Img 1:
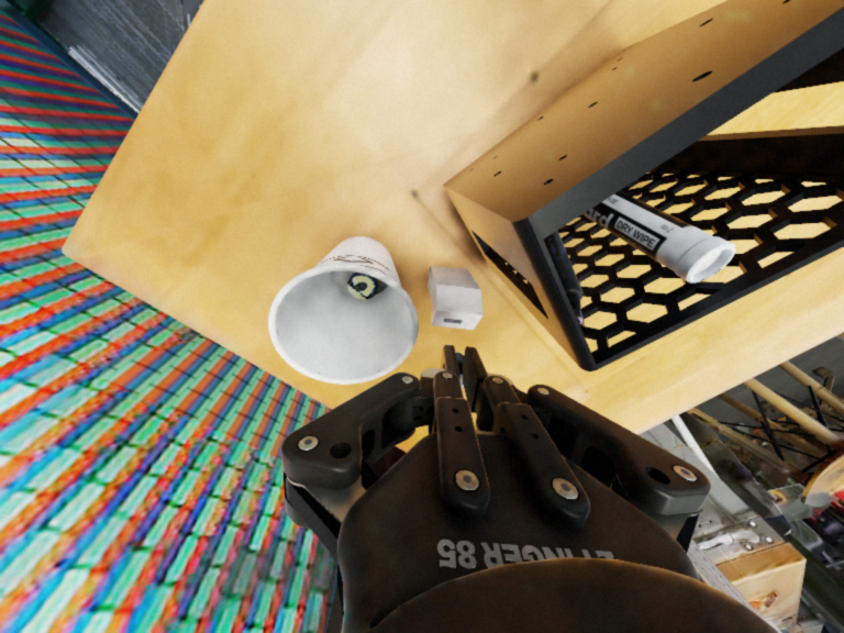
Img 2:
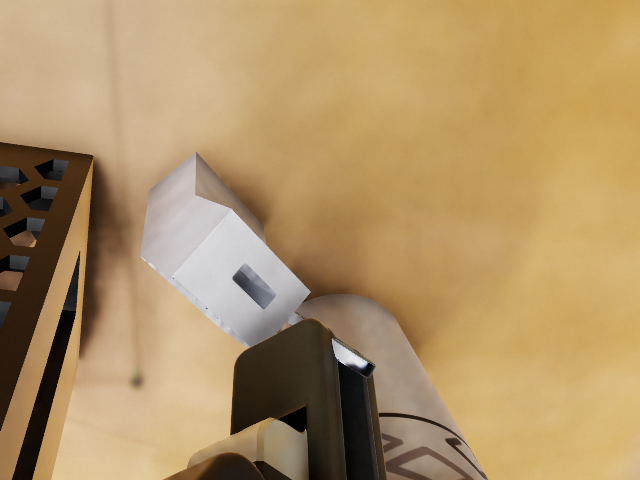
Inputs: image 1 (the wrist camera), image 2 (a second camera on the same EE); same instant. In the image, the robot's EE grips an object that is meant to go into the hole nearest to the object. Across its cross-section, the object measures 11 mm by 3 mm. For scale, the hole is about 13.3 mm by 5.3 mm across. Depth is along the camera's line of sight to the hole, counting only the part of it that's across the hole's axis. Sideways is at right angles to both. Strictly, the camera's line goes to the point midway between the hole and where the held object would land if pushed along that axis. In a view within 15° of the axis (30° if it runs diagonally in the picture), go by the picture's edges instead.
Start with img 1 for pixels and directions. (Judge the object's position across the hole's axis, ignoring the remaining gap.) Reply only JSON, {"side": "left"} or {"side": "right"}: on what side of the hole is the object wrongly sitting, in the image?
{"side": "right"}
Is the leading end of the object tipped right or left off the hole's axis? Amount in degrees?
3° right
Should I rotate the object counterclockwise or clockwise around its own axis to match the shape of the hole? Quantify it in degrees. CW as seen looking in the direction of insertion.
11° clockwise
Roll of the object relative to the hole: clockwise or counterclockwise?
Counterclockwise
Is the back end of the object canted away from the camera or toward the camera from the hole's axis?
Toward
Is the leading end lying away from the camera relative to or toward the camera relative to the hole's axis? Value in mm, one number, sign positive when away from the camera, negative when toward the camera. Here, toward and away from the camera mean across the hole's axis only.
-1.9
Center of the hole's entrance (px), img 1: (452, 321)
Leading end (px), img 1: (456, 353)
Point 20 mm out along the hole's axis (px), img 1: (453, 346)
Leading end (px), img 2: (299, 320)
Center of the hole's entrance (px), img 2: (254, 286)
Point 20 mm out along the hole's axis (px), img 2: (295, 308)
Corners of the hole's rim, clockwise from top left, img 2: (245, 262), (277, 294), (264, 310), (230, 278)
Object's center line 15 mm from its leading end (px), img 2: (337, 348)
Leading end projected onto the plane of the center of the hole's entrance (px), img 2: (244, 290)
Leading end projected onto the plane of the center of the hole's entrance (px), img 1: (455, 319)
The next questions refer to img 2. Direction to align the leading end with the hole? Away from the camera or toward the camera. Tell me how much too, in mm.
2.1 mm away
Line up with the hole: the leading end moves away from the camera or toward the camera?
Away
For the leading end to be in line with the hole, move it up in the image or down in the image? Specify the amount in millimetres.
1.9 mm up
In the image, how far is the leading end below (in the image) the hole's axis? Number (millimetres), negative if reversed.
1.9
